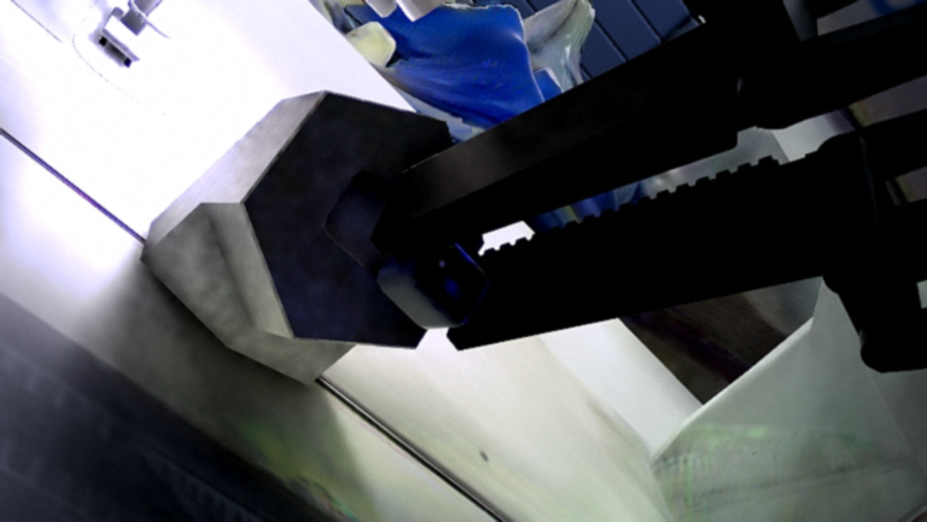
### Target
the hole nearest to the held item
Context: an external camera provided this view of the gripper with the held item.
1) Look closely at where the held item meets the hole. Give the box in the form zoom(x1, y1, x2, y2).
zoom(180, 70, 550, 440)
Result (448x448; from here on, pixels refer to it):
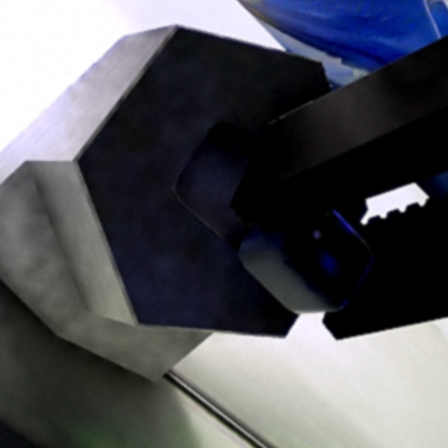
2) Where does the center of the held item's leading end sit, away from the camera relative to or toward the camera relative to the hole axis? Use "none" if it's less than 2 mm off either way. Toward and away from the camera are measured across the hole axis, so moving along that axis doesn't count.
Away
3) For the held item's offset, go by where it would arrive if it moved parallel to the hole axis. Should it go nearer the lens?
Yes
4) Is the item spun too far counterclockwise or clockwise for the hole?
Clockwise
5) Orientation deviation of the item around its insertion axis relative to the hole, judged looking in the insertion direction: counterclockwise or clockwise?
clockwise
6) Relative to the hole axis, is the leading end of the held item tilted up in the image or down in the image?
Down
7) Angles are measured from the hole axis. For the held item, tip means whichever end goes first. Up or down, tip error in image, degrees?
Down 9°
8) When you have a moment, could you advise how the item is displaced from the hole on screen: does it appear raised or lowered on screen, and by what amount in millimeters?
Lowered, 11.7 mm
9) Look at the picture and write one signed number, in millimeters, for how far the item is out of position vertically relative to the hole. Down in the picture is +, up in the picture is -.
+11.7 mm
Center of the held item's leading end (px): [283, 258]
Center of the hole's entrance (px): [234, 187]
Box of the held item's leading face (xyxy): [228, 197, 334, 320]
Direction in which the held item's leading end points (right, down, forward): [-0.59, 0.10, 0.80]
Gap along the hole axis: 13.8 mm
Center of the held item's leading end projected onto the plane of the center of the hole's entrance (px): [244, 253]
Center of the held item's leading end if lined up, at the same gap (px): [273, 189]
